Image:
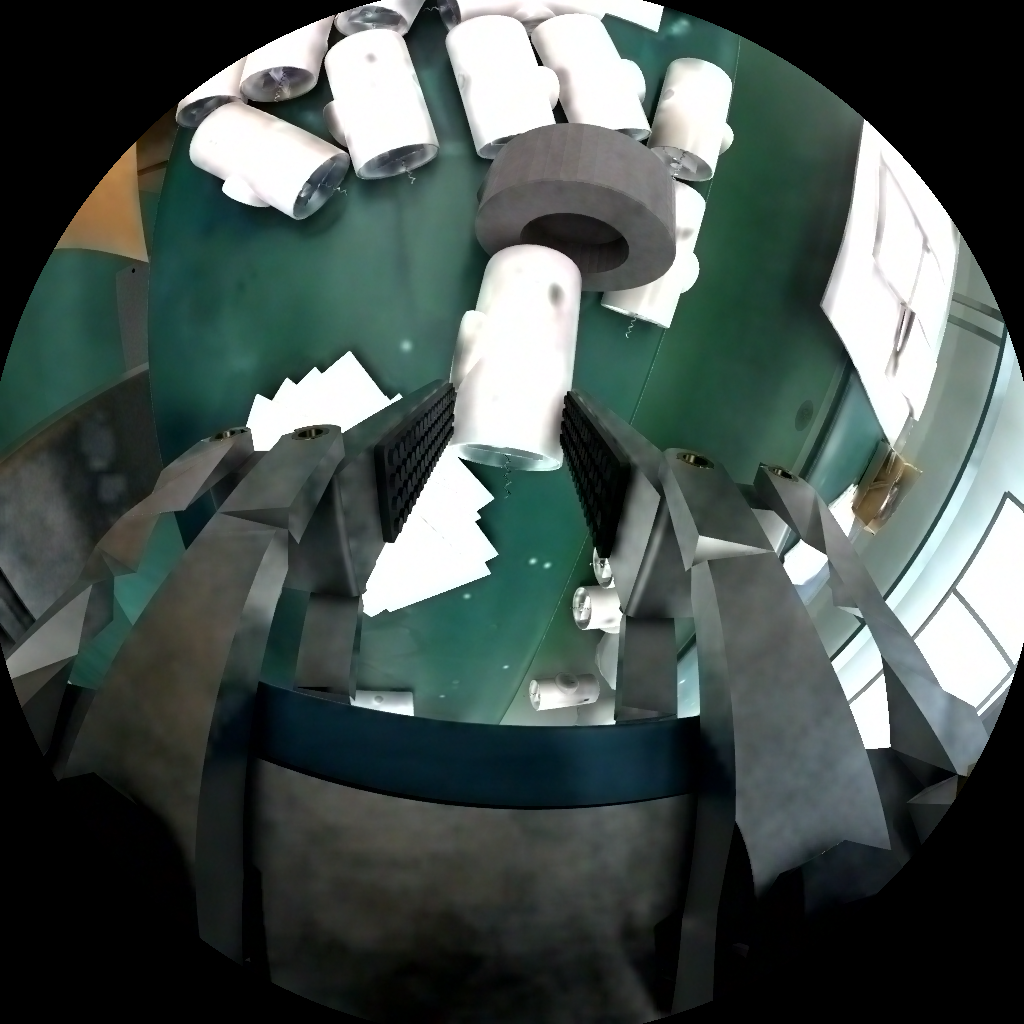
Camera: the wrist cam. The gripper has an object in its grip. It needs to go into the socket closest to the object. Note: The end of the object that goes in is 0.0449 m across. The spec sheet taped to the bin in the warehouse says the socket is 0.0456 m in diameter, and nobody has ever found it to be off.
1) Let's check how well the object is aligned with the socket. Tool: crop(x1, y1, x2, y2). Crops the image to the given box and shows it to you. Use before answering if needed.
crop(230, 70, 750, 590)
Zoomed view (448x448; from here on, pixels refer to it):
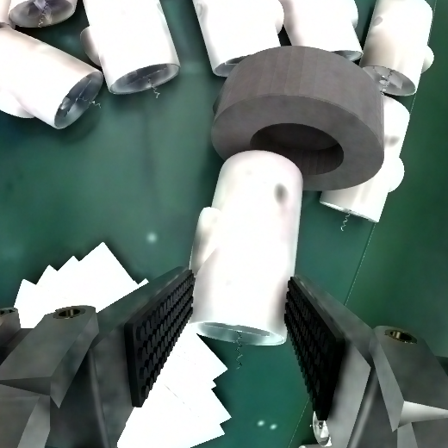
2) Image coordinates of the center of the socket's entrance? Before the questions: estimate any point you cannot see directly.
(296, 151)
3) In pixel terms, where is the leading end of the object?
(262, 175)
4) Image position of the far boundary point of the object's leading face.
(259, 197)
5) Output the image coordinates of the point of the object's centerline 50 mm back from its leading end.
(249, 251)
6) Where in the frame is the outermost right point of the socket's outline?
(342, 162)
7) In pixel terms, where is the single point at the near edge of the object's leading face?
(264, 148)
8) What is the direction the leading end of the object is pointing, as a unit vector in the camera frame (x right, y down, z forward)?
[0.15, -0.99, 0.05]
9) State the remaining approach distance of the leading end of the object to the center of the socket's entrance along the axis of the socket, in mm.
4.3 mm
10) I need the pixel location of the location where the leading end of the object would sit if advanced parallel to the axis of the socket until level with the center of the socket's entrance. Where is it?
(263, 168)
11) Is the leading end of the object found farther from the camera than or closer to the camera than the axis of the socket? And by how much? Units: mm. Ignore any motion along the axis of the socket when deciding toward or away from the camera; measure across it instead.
Farther, 22.9 mm
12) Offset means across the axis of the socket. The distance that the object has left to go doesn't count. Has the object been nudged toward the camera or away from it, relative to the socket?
Away from it
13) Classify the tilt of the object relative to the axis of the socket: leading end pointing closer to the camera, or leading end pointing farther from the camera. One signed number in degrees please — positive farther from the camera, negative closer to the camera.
10
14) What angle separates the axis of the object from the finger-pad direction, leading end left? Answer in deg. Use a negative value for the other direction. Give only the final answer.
-4
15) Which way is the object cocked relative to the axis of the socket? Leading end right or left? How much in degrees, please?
Left, 1°
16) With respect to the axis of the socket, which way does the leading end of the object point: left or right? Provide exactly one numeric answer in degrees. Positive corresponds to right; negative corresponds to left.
-1
